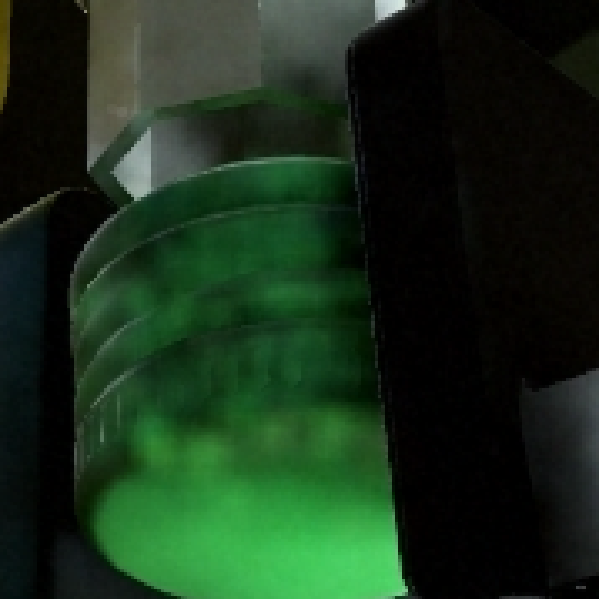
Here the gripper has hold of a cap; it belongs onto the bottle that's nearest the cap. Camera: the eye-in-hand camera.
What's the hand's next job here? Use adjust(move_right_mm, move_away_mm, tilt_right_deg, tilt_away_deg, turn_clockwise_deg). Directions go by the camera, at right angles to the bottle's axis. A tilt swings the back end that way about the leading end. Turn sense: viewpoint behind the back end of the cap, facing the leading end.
adjust(-1.6, 1.5, -1, 6, 0)
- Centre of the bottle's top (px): x=254, y=174
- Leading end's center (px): x=283, y=264
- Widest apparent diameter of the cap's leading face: 423 px
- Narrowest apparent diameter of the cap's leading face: 229 px
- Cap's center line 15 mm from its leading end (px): x=297, y=489
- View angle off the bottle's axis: 61°
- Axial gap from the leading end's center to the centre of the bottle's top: 0.7 cm
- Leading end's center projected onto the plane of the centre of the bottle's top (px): x=280, y=161
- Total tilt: 6°
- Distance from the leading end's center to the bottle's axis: 0.2 cm
